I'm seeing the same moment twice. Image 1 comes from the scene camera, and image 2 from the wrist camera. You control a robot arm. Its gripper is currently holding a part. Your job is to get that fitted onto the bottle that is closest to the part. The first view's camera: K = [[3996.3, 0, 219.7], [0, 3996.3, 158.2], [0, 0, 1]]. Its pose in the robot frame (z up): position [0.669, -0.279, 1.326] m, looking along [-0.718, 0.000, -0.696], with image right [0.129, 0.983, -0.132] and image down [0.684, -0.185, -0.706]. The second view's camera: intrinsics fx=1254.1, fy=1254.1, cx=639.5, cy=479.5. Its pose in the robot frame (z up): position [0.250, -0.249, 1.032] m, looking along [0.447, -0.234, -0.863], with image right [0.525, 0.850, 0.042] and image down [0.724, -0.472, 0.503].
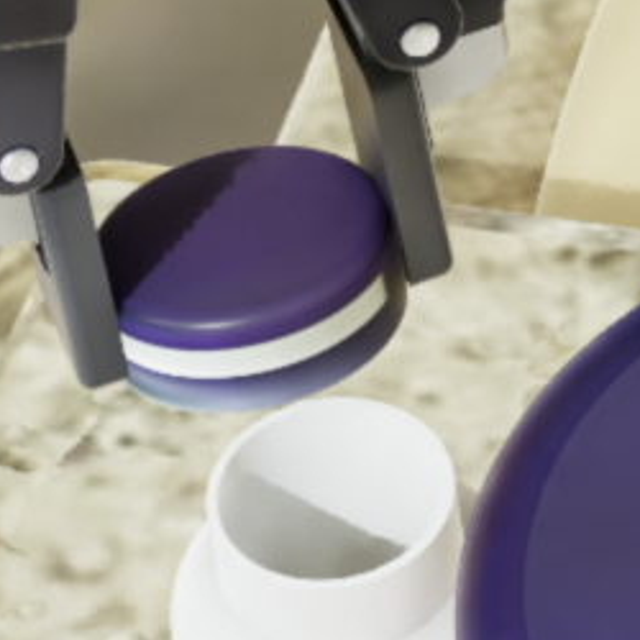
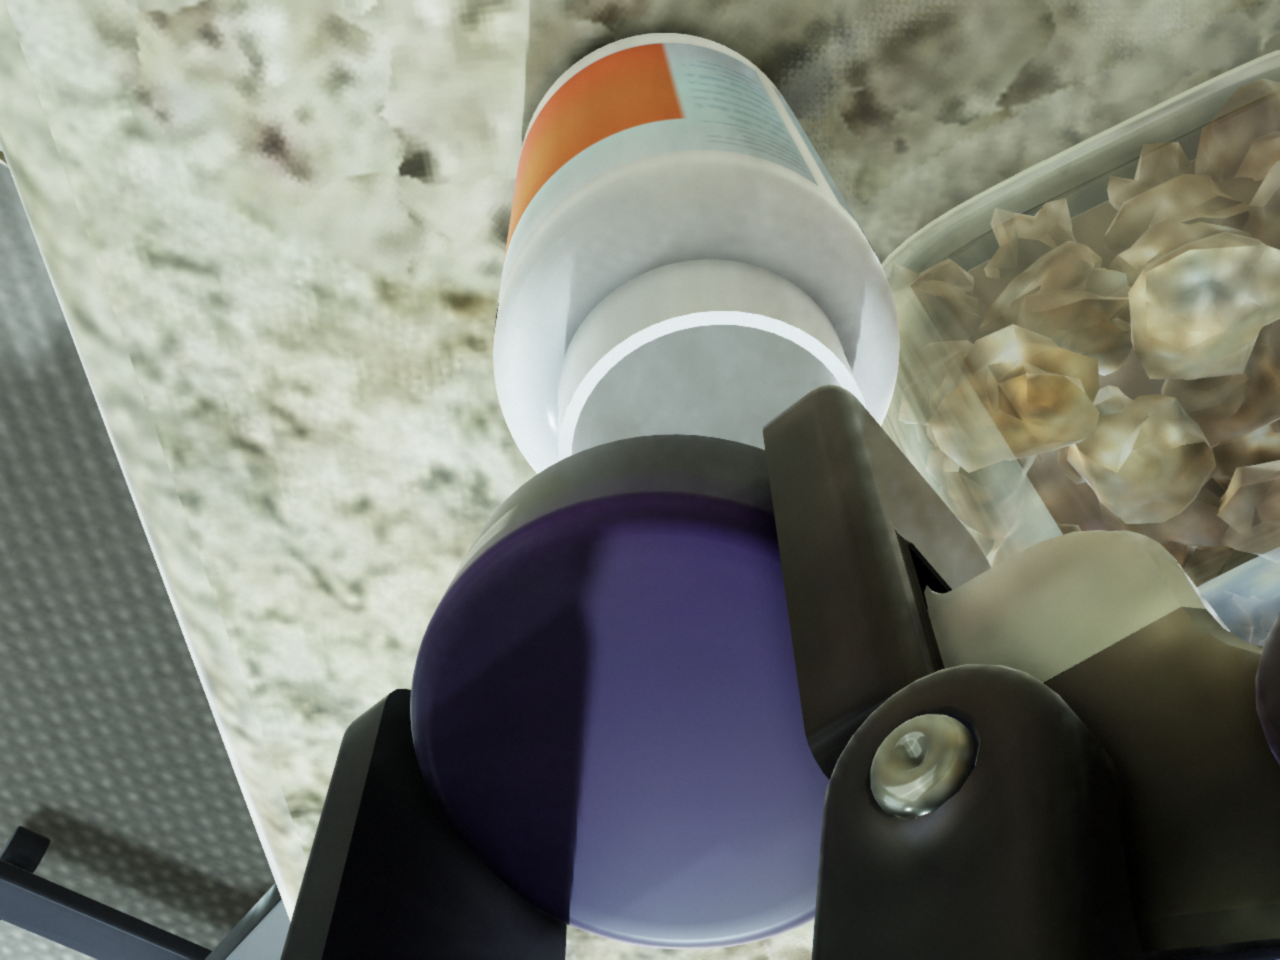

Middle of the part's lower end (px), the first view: (258, 319)
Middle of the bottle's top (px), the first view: (329, 491)
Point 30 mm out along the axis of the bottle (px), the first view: (303, 342)
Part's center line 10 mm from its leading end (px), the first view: (242, 258)
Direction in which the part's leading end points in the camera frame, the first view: [0.20, 0.82, 0.54]
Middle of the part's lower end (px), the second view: (681, 651)
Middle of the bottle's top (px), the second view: (714, 457)
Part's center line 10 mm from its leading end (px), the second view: (671, 714)
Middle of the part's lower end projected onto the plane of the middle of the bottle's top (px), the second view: (659, 462)
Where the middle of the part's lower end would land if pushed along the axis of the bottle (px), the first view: (288, 483)
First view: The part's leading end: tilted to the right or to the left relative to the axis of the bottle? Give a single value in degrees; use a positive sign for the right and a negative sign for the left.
3
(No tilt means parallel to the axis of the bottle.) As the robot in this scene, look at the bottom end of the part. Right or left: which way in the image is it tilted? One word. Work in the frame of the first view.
right
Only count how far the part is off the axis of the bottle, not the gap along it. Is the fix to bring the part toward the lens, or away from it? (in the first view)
Toward the lens, 2.6 mm.
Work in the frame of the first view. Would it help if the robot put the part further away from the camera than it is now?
No
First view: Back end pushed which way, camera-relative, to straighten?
Toward the camera.
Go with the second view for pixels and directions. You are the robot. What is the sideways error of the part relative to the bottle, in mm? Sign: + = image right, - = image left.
-5.9 mm
